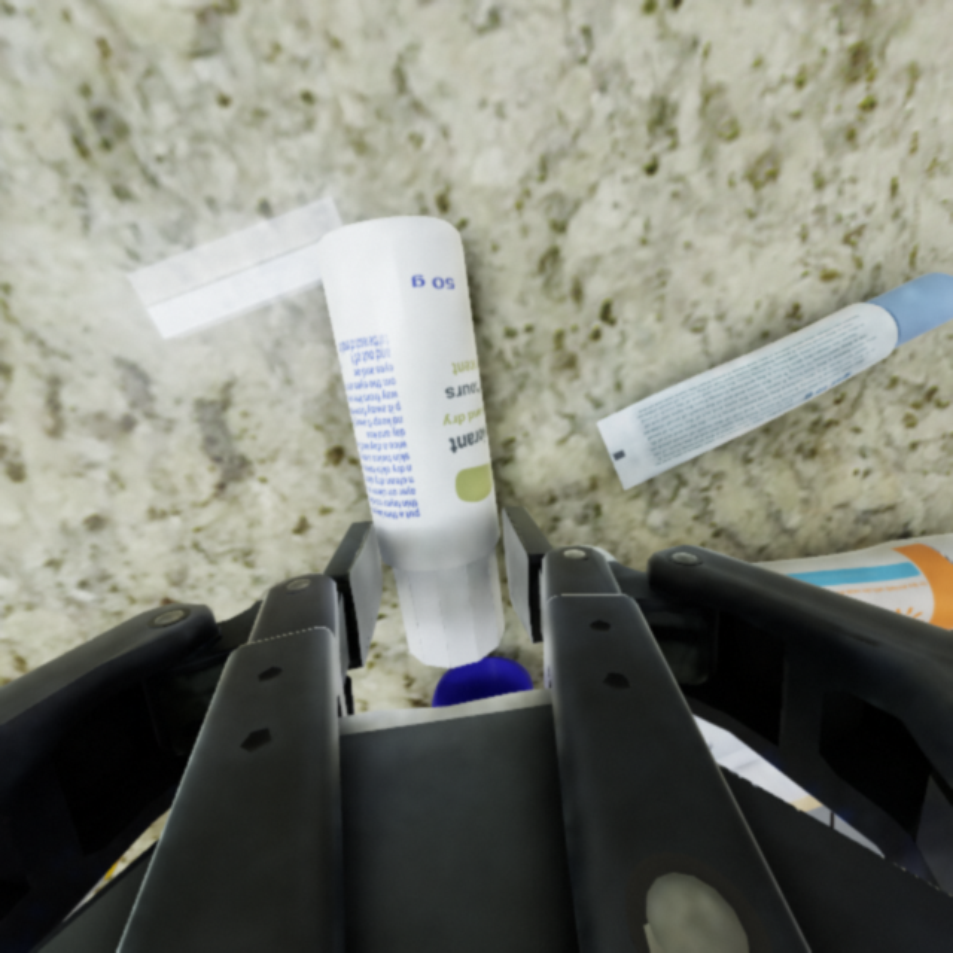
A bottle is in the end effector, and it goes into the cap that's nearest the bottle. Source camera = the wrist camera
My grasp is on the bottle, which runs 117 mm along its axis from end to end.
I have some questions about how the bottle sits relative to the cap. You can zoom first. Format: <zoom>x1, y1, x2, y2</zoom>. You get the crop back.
<zoom>130, 290, 720, 880</zoom>
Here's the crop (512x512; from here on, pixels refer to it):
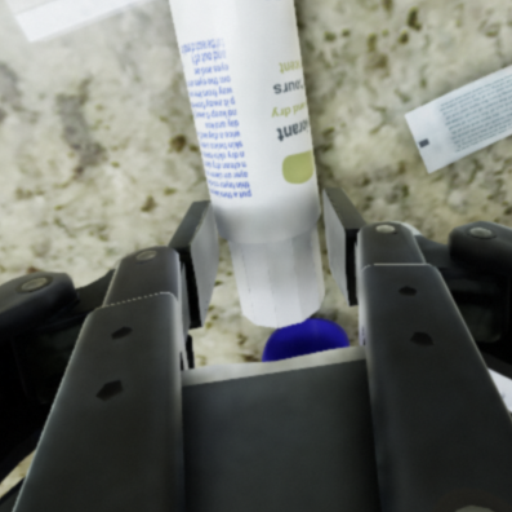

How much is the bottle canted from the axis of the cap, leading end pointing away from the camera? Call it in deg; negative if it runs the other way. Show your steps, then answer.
If it were straight, the bottle would be seen about 52° from end-on
It's seen about 53° from end-on
Its rear end leans 53 - 52 = 1° away from the camera, so its leading end points towards the camera
Final answer: -1

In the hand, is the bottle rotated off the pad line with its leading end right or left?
right

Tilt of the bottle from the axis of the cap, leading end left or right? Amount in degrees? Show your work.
Leading end at [282, 296]
50 mm back along its center line: [262, 174]
If it were straight, that would be at [260, 176]
The difference has a component of 2.8 px right
At about 2.93 px/mm, that's 2.8 / 2.93 = 1.0 mm
Its rear end leans asin(1.0 / 50) = 1° that way, so its leading end points left
Final answer: left, 1°

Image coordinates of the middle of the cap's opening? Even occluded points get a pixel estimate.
[305, 350]

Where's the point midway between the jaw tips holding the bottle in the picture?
[269, 222]

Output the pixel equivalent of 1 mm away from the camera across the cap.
2.0

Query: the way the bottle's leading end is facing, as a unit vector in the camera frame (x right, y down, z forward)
[0.13, 0.95, 0.28]

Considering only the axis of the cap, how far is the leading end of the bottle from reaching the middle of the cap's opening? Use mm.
28.5 mm

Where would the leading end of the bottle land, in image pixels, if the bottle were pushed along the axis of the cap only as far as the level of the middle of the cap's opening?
[293, 354]
